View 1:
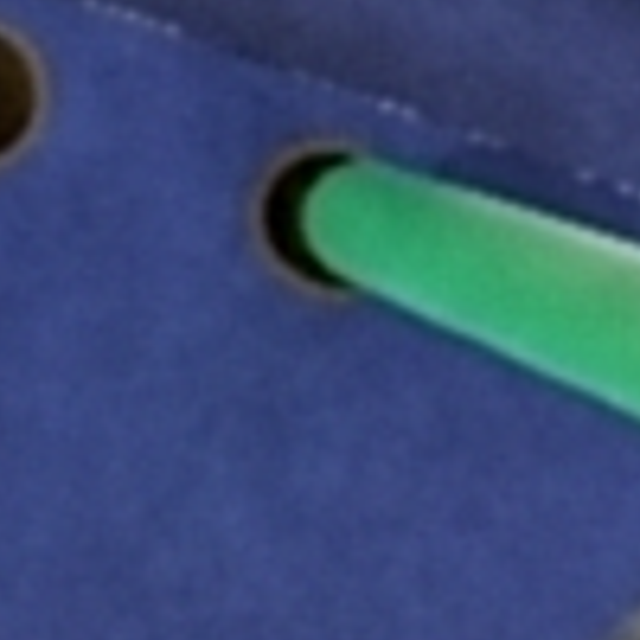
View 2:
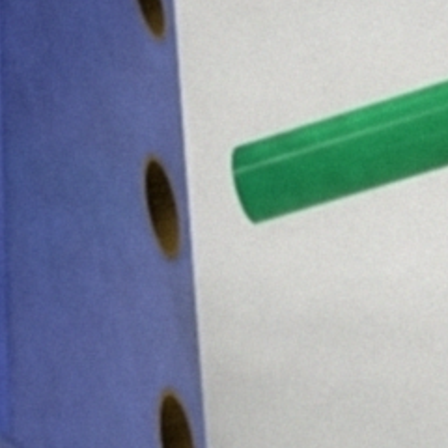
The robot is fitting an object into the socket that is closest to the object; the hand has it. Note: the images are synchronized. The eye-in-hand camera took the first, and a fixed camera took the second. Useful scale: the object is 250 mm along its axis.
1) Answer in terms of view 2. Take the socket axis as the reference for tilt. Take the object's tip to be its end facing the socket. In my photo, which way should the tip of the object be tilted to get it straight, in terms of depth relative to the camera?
Toward the camera
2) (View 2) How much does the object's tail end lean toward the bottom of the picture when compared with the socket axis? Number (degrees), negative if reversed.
-2.8
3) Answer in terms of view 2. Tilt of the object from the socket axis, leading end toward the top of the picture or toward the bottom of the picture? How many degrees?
down, 2.8°
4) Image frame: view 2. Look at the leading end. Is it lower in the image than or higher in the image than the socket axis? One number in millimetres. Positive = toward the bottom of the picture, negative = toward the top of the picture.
-0.2
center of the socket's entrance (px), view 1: [334, 220]
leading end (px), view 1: [366, 221]
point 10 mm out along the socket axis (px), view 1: [370, 221]
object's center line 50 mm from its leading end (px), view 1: [569, 302]
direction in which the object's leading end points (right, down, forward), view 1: [-0.30, 0.04, 0.95]
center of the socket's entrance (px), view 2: [162, 207]
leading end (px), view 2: [247, 185]
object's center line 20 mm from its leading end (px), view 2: [428, 132]
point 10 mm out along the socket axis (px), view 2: [252, 185]
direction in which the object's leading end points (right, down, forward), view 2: [-0.93, 0.24, 0.28]
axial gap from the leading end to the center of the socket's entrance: 9.5 mm
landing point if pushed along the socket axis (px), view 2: [161, 205]
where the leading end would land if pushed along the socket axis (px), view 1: [331, 220]
